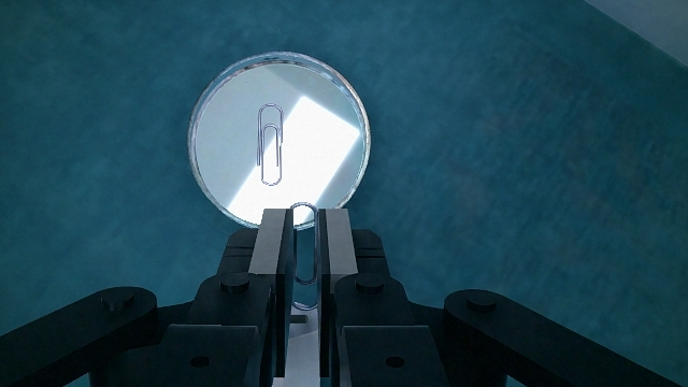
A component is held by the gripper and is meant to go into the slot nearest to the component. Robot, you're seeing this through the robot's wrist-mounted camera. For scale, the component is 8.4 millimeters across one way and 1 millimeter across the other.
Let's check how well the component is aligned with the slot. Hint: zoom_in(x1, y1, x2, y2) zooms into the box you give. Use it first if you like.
zoom_in(230, 210, 390, 370)
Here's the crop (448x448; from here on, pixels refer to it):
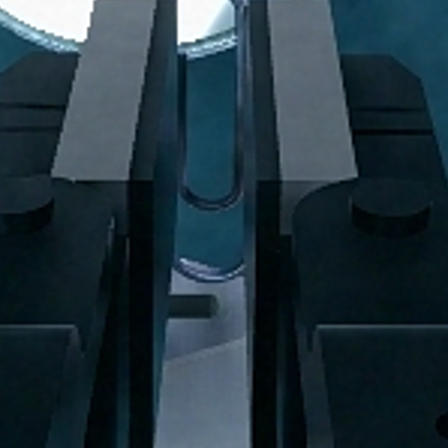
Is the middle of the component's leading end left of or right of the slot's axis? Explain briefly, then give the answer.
Leading end at (208, 282), slot at (152, 305)
Gap along the axis ≈ 1.3 mm
Pushed straight in, it lands at (208, 295)
Its miss has a component of 56.2 px right
Scale that way ≈ 11.44 px/mm
Offset = 56.2 / 11.44 = 4.9 mm
So: right
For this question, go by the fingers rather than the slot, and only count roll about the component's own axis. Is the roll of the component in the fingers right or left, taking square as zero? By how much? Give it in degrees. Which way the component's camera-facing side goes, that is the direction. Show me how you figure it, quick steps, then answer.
Across its leading end, its midline runs from (171, 280) to (245, 284)
Square in the fingers, that would run from (171, 282) to (246, 282)
So it's rolled about 6° left
So: left, 6°
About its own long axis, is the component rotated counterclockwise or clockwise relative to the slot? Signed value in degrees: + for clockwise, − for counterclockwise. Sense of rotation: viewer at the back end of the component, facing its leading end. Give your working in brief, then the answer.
Across its leading end, its midline runs from (171, 280) to (245, 284)
Matched to the slot, that would run from (171, 282) to (246, 282)
So it's rolled about 7° clockwise
So: +7
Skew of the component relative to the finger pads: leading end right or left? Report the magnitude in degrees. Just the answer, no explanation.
0°
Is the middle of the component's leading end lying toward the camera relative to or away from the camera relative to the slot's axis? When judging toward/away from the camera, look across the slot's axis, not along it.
away
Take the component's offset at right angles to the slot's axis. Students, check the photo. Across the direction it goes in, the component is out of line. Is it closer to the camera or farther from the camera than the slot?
Farther
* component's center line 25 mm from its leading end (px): (210, 18)
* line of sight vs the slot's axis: 60°
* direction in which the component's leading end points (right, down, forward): [-0.02, 0.94, 0.34]
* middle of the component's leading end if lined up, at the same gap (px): (152, 292)
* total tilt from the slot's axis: 0°
